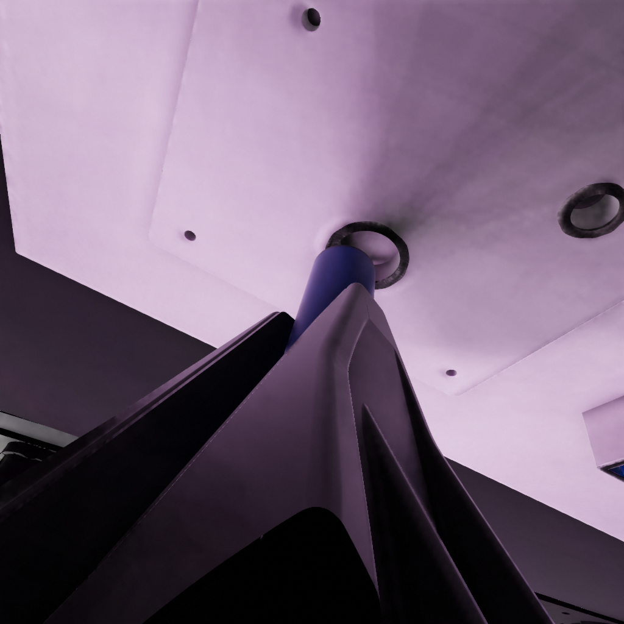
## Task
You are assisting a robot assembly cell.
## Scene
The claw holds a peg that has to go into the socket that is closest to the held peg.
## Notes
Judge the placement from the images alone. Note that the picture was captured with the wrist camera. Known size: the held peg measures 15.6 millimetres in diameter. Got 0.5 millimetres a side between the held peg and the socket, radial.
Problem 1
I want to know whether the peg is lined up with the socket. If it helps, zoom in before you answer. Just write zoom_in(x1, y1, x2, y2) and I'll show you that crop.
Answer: zoom_in(260, 190, 430, 360)
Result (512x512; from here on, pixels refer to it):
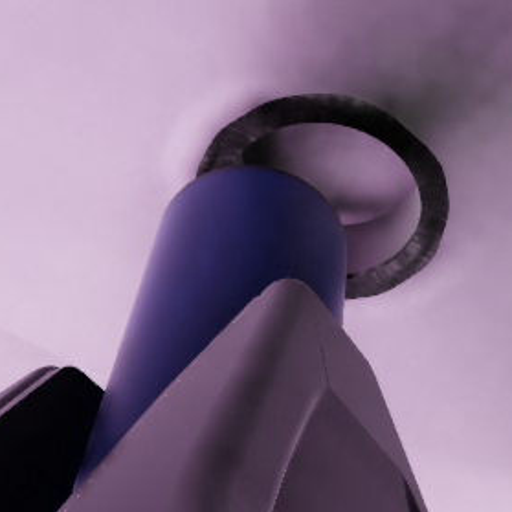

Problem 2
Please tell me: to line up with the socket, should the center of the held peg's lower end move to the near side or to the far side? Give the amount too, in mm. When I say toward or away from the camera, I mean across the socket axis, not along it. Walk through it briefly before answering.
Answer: Leading end at (251, 248), socket at (320, 206)
Gap along the axis ≈ 7.5 mm
Pushed straight in, it lands at (265, 193)
Its miss has a component of 0.3 px to the near side
Scale that way ≈ 9.31 px/mm
Offset = 0.3 / 9.31 = 0.0 mm
Answer: 0.0 mm

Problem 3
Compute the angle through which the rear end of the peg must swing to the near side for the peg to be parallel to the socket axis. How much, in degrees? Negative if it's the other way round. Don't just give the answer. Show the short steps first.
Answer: Leading end at (251, 248)
10 mm back along its center line: (238, 315)
If it were straight, that would be at (229, 331)
The difference has a component of 16.5 px to the near side
At about 9.49 px/mm, that's 16.5 / 9.49 = 1.7 mm
Its rear end leans asin(1.7 / 10) = 10° that way, so its leading end points to the far side
Answer: -10
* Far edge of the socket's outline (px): (302, 278)
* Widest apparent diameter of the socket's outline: 198 px
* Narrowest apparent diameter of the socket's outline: 157 px
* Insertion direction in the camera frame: [0.22, -0.70, 0.68]
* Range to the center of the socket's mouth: 10.5 cm
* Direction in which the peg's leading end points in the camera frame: [0.16, -0.58, 0.80]
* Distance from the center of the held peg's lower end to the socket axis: 4.9 mm
